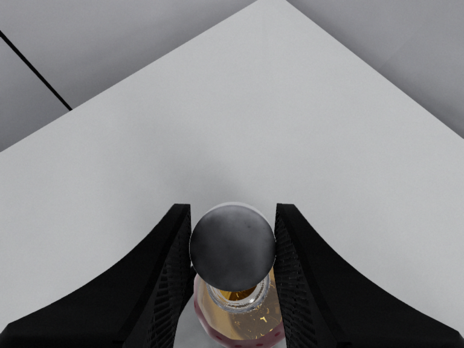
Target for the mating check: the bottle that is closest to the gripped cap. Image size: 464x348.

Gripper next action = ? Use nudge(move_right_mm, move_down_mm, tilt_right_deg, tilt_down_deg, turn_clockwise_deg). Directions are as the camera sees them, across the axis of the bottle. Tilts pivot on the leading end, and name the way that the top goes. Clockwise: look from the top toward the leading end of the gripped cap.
nudge(-2.7, 7.4, -4, -26, 0)

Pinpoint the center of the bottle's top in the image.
(234, 273)

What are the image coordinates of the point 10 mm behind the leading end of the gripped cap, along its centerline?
(232, 247)

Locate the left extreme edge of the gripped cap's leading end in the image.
(194, 243)

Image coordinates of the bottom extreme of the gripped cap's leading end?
(234, 281)

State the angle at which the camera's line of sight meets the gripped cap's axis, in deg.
12

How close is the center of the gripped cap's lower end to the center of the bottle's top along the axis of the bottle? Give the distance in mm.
Can't tell exactly when looking along the axis: about 17 to 33 mm. A side view would help.

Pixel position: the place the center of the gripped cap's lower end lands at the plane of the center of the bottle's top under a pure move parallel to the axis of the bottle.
(240, 255)

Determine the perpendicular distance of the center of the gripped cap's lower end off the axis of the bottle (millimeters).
7.9
